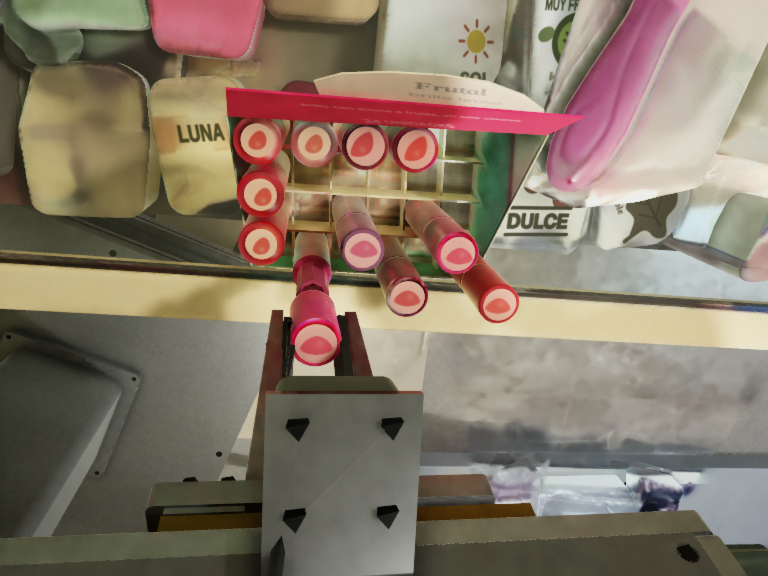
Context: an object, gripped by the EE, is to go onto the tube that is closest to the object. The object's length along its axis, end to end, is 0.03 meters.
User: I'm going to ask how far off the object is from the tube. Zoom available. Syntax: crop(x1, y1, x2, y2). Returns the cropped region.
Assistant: crop(270, 270, 380, 380)
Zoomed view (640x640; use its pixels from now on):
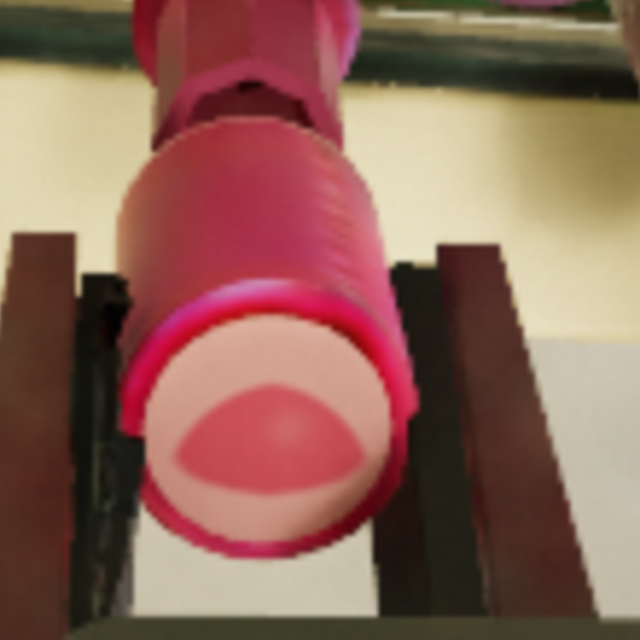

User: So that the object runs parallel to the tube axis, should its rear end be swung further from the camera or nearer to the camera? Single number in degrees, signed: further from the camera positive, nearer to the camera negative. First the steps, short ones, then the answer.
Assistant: If it were straight, the object would be seen about 21° from end-on
It's seen about 21° from end-on
Its rear end leans 21 - 21 = 0°
Answer: 0

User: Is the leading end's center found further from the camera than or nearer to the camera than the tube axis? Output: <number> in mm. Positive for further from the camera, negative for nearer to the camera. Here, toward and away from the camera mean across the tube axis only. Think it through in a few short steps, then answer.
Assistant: Leading end at (247, 239), tube at (250, 148)
Gap along the axis ≈ 11.5 mm
Pushed straight on, it lands at (246, 177)
Its miss has a component of 28.7 px further from the camera
Scale that way ≈ 13.94 px/mm
Offset = 28.7 / 13.94 = 2.1 mm
Answer: 2.1
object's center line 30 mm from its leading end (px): (267, 429)
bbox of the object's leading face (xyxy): [114, 114, 379, 360]
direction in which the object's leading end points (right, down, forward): [-0.15, -0.32, 0.94]
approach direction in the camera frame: [-0.12, -0.33, 0.94]
